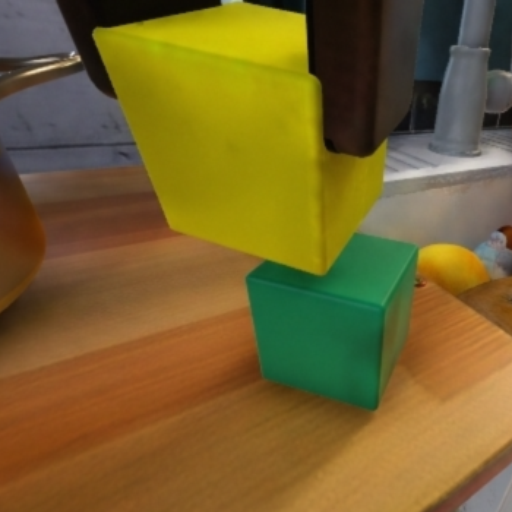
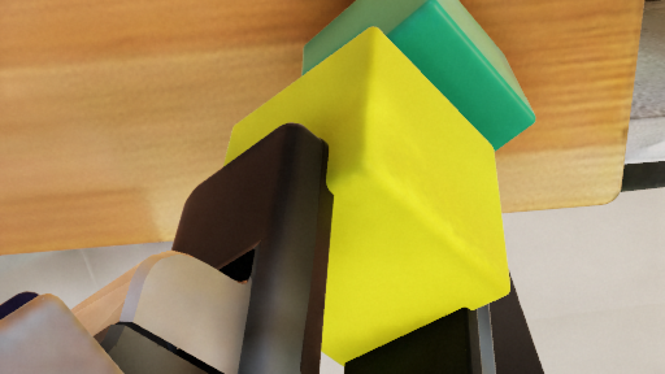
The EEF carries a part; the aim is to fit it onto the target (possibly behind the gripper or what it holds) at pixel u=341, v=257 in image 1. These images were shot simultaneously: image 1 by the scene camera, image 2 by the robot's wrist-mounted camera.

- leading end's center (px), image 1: (288, 210)
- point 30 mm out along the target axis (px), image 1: (340, 105)
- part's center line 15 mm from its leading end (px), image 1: (278, 133)
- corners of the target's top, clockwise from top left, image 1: (242, 275), (311, 222), (419, 243), (383, 308)
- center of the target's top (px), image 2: (418, 117)
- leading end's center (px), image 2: (363, 135)
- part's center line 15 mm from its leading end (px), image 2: (358, 203)
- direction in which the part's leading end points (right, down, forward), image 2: [0.07, -0.69, 0.72]
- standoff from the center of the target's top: 11.1 mm
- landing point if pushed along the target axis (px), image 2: (360, 104)
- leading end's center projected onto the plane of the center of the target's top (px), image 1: (292, 261)
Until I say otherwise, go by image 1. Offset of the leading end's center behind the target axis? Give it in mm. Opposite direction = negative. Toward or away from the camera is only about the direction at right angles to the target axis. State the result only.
-1.0
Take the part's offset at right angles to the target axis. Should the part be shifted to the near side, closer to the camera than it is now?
No
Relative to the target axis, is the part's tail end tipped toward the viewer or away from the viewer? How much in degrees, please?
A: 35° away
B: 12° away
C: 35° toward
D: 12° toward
D
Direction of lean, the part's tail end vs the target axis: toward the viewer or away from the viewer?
toward
